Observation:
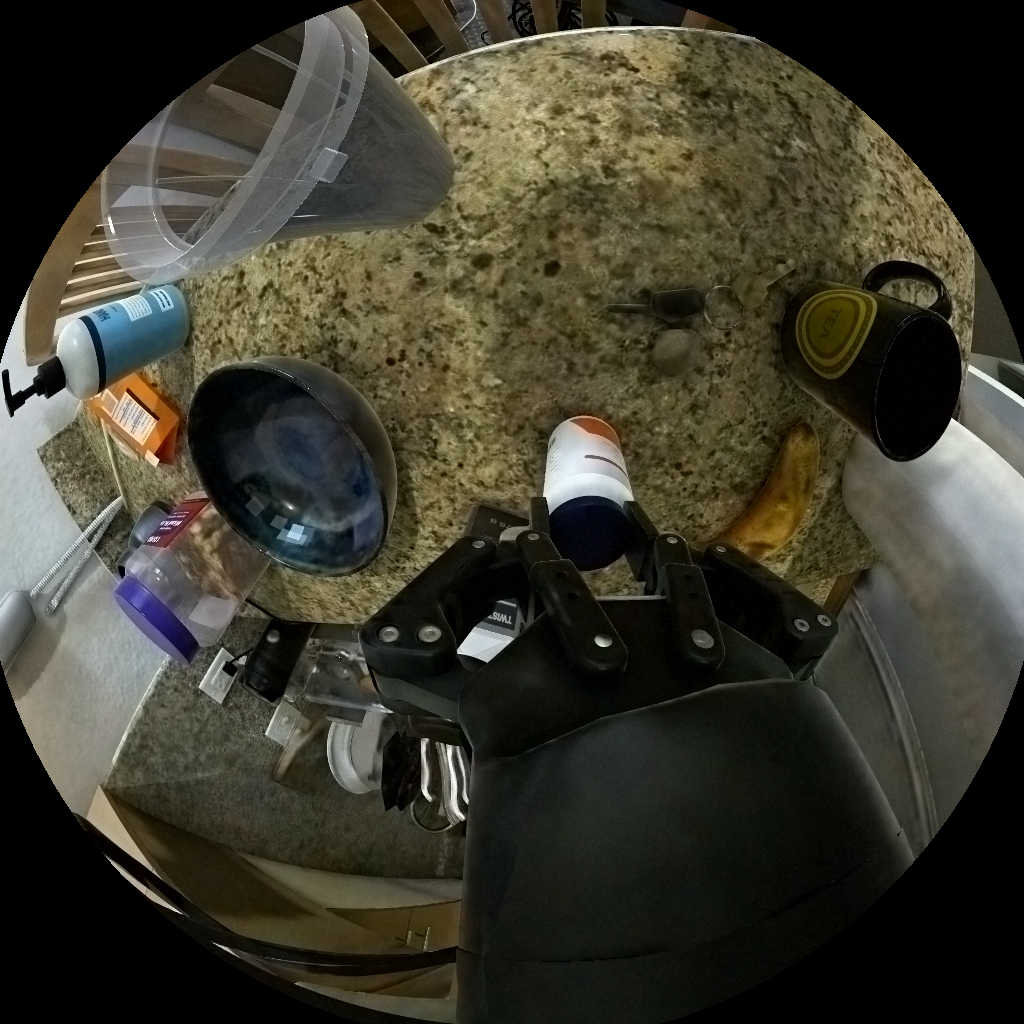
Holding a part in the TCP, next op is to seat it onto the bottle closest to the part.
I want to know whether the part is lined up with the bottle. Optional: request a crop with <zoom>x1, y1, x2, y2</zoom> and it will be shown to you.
<zoom>510, 430, 670, 590</zoom>
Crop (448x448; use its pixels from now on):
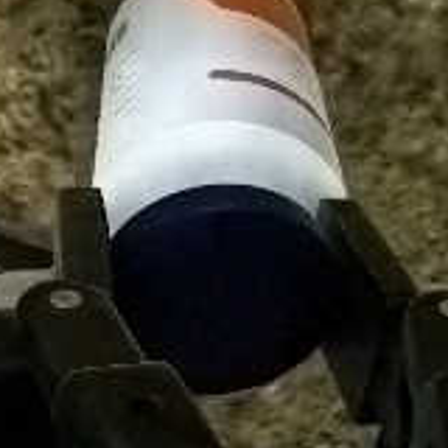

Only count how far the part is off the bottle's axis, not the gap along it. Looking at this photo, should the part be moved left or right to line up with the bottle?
It should be moved right.

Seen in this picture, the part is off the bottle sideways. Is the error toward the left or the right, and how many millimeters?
Toward the left, 1.3 mm

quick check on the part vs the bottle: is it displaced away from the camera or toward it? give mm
toward the camera, 13.1 mm

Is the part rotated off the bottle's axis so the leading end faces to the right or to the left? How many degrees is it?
left, 5°
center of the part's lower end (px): (215, 283)
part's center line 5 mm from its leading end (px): (219, 304)
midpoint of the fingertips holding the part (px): (205, 243)
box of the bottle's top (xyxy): [128, 252, 322, 395]
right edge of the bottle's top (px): (322, 322)
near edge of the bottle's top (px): (221, 251)
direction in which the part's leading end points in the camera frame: [0.03, -0.59, 0.80]
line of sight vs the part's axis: 40°
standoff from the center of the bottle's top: 3.6 mm
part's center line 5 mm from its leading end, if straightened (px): (216, 304)
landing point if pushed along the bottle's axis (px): (214, 269)
